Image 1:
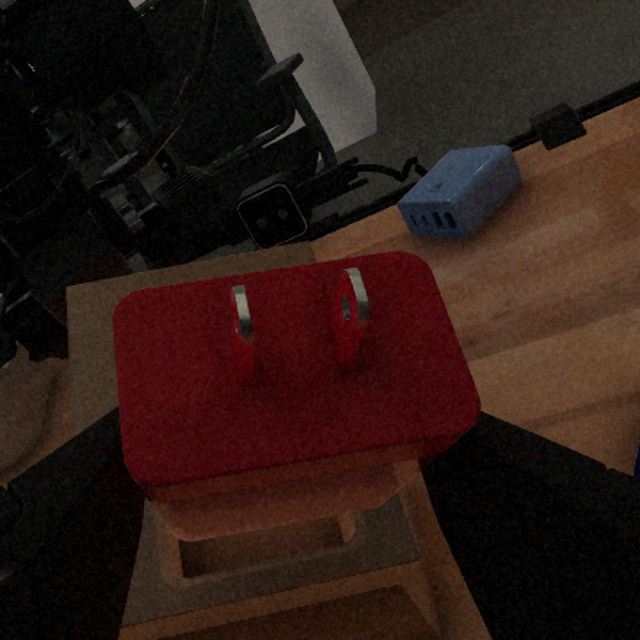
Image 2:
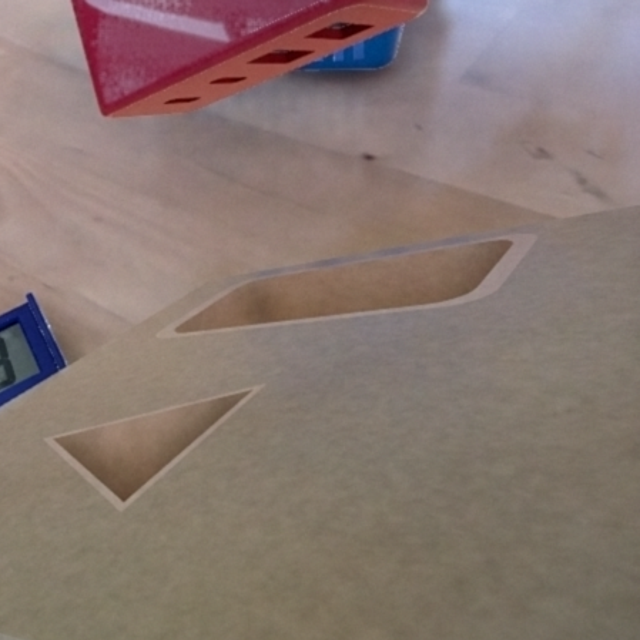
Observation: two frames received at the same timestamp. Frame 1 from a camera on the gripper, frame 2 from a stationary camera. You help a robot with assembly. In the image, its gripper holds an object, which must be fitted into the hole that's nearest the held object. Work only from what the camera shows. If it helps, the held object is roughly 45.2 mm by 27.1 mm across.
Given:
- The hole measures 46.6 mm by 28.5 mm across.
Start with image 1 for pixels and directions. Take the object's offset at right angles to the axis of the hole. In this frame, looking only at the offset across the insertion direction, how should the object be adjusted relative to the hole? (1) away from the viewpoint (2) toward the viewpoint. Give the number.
1
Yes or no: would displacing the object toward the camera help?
No
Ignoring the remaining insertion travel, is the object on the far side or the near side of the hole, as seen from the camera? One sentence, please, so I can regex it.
It is on the near side.
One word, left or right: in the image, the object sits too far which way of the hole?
right
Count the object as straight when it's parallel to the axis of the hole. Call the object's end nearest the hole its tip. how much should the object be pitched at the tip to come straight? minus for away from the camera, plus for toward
+7°
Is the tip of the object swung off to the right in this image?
No.
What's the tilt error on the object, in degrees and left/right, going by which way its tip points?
3° left
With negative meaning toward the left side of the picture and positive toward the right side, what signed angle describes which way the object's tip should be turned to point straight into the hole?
+3°
